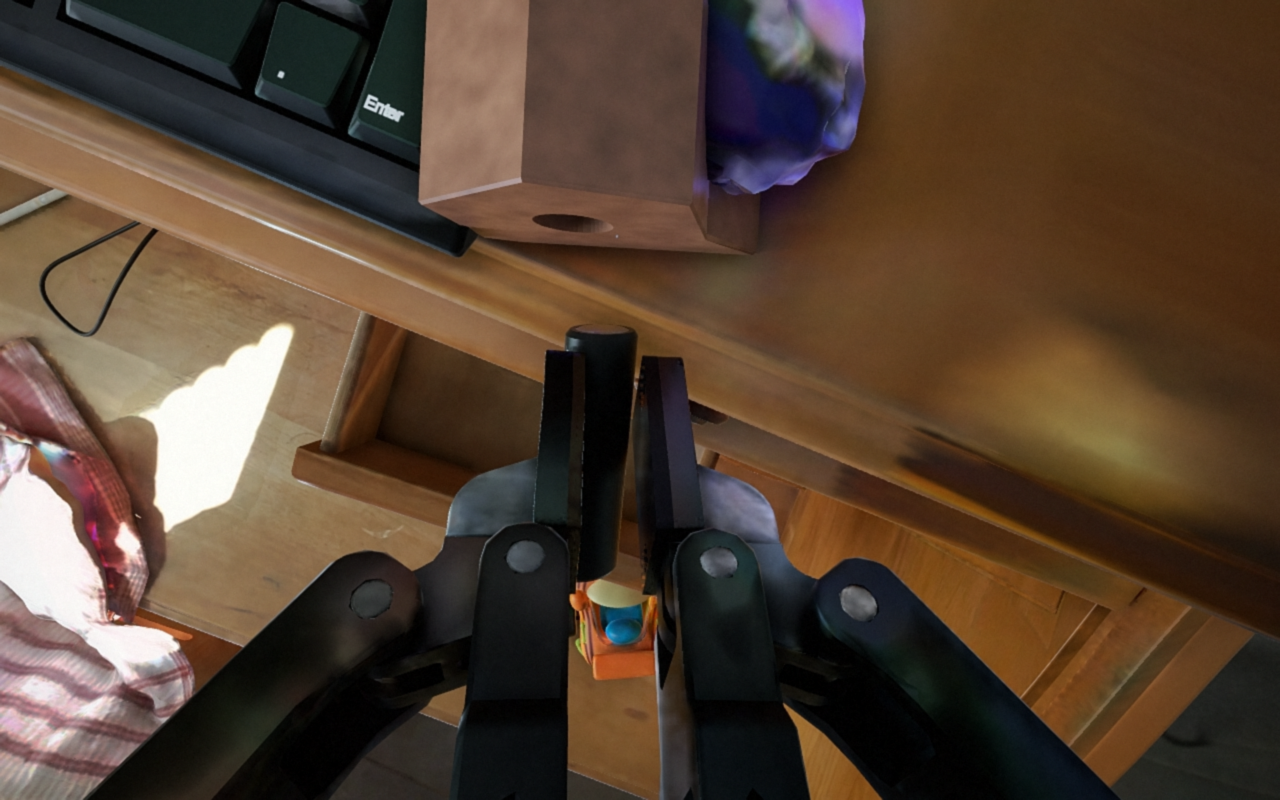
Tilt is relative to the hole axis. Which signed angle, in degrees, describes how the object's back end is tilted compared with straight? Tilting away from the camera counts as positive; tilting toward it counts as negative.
+14°
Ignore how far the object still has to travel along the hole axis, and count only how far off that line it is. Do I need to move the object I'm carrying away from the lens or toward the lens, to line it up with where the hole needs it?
I need to move it away from the lens.
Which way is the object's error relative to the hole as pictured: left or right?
Right
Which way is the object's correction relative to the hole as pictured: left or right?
Left
